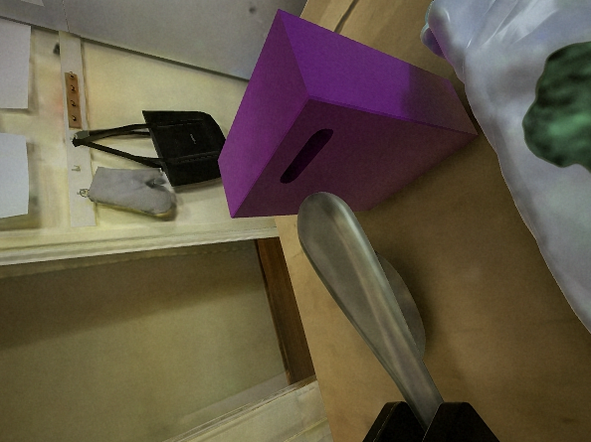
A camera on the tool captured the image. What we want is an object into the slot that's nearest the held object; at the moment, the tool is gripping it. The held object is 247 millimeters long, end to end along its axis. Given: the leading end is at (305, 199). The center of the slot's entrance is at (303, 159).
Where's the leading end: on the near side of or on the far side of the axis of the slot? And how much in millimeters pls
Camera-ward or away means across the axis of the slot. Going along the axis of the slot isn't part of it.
9.3 mm to the far side
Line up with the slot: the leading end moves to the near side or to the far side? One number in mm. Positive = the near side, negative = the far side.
9.3
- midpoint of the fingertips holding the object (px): (446, 433)
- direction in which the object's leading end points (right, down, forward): [-0.48, -0.84, 0.24]
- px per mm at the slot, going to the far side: 1.8
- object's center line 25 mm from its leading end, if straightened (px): (328, 274)
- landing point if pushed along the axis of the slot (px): (298, 176)
